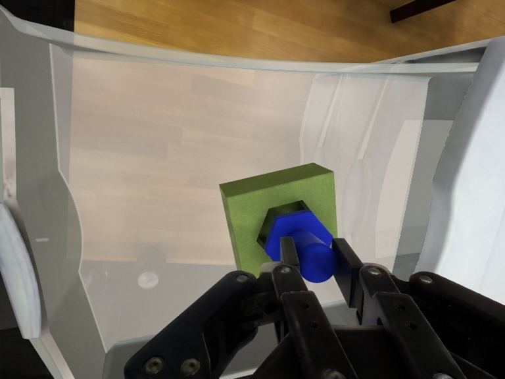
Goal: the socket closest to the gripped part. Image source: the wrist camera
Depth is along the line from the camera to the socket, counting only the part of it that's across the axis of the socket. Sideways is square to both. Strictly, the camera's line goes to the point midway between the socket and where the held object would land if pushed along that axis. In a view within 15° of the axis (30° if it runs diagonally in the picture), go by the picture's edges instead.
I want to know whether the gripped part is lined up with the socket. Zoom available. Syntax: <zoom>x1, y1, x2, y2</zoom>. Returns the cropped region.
<zoom>210, 160, 390, 340</zoom>
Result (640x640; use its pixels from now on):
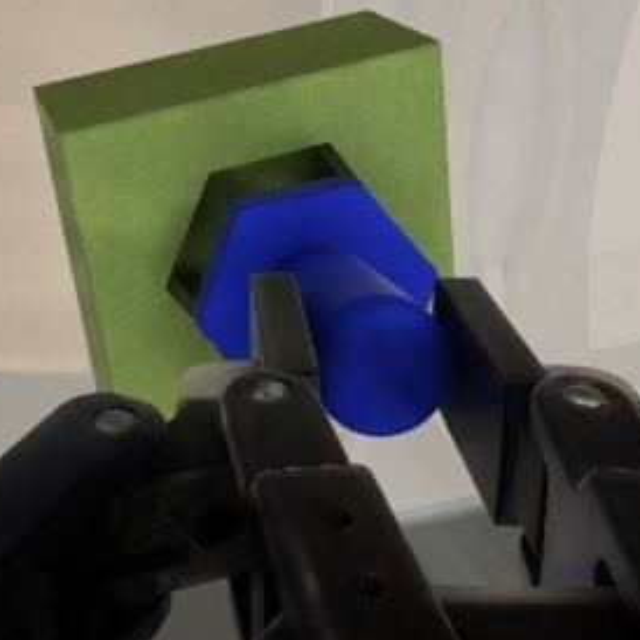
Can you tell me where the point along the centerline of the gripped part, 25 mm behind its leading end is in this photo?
x=335, y=316
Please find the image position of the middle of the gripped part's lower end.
x=305, y=285
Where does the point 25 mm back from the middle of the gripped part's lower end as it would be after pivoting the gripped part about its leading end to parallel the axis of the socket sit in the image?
x=359, y=347
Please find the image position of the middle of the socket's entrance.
x=282, y=255
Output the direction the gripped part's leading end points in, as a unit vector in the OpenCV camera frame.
[-0.06, -0.05, 1.00]
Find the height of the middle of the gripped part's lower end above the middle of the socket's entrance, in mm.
9
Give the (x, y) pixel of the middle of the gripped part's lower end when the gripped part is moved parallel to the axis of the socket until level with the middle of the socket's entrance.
x=289, y=267
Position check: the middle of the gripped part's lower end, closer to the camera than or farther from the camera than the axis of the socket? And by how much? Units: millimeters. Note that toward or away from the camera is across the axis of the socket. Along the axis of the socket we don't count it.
4 mm farther
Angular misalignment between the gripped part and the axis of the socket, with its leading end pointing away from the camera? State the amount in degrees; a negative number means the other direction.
19
